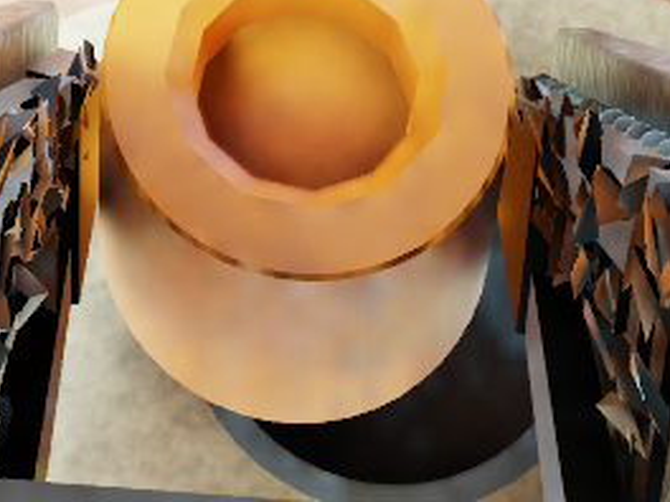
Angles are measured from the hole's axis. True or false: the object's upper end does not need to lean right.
true
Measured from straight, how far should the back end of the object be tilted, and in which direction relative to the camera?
7°, away from the camera
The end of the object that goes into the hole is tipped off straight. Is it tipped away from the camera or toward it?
away
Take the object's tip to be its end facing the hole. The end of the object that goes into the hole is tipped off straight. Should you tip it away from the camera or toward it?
toward
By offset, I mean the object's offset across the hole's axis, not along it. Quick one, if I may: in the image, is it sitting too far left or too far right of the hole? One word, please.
left
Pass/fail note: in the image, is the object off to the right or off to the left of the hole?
Off to the left
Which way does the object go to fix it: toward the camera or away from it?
Toward the camera, 3 mm.
